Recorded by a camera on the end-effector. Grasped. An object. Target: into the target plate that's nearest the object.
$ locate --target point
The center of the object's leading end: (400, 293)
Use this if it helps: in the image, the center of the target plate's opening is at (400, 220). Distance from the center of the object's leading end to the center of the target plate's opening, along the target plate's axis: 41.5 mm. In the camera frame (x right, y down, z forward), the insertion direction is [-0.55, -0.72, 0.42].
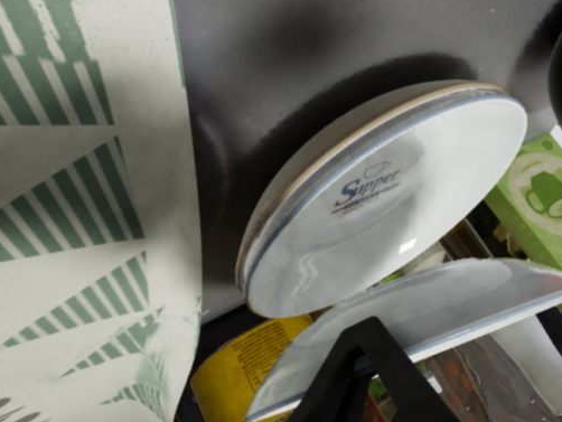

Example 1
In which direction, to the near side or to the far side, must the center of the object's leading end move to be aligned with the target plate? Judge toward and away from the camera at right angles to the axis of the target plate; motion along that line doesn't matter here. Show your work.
Leading end at (400, 293), target plate at (400, 220)
Gap along the axis ≈ 41.5 mm
Pushed straight in, it lands at (358, 230)
Its miss has a component of 16.2 px to the near side
Scale that way ≈ 0.57 px/mm
Offset = 16.2 / 0.57 = 28.4 mm
Final answer: Far side
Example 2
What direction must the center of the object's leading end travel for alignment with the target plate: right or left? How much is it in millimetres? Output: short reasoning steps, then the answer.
Leading end at (400, 293), target plate at (400, 220)
Gap along the axis ≈ 41.5 mm
Pushed straight in, it lands at (358, 230)
Its miss has a component of 39.9 px left
Scale that way ≈ 1.74 px/mm
Offset = 39.9 / 1.74 = 22.9 mm
Final answer: Right, 22.9 mm
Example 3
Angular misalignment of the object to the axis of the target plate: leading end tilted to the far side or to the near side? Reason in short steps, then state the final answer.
If it were straight, the object would be seen about 79° from end-on
It's seen about 82° from end-on
Its back end leans 82 - 79 = 3° to the far side, so its leading end points to the near side
Final answer: Near side
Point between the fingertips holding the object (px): (364, 330)
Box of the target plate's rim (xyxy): [251, 102, 523, 314]
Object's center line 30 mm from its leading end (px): (422, 352)
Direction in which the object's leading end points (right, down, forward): [-0.33, -0.86, 0.39]
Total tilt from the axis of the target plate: 15°
